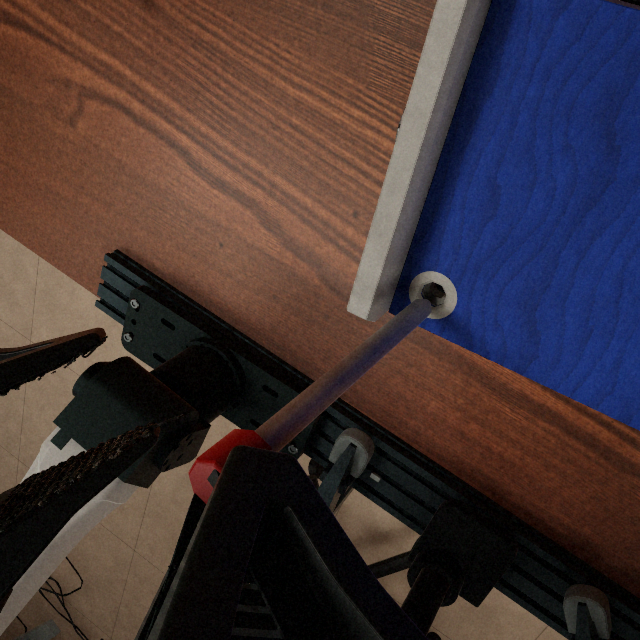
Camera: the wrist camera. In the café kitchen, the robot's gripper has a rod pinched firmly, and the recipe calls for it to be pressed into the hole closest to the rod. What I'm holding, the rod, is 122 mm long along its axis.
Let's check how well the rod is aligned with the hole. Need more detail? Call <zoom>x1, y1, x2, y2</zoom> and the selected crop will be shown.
<zoom>380, 250, 480, 350</zoom>
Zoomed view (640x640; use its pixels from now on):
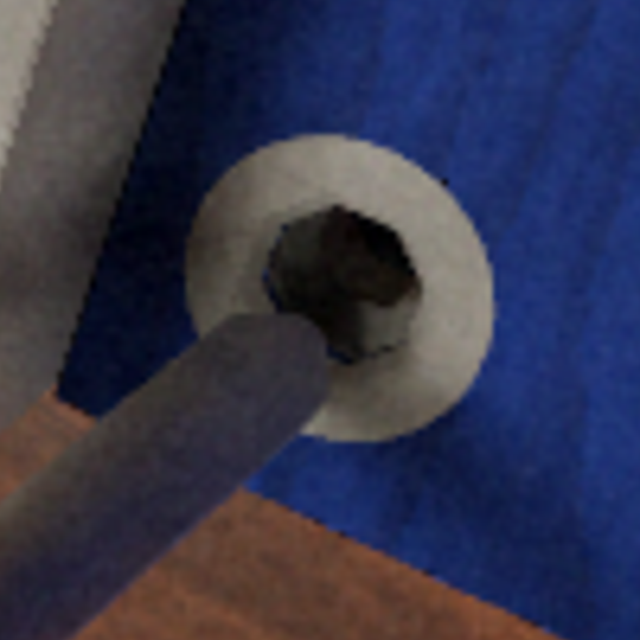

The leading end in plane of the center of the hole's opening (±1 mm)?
no

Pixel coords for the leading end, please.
[299, 344]

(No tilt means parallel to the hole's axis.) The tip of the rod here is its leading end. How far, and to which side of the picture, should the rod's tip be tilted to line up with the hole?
2° to the left

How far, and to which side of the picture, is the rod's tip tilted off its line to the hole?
2° to the right

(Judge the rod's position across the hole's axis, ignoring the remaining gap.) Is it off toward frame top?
No

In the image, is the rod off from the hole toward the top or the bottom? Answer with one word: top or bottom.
bottom

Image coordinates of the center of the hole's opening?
[336, 290]

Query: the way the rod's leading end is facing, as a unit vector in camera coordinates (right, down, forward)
[0.50, -0.34, 0.80]

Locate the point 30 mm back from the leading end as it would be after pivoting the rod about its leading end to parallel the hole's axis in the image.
[92, 548]

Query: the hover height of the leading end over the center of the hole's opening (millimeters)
2.8 mm

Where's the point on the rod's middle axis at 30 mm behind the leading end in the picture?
[76, 535]

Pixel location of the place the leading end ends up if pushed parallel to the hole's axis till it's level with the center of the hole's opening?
[317, 327]

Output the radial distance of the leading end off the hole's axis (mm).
2.6 mm
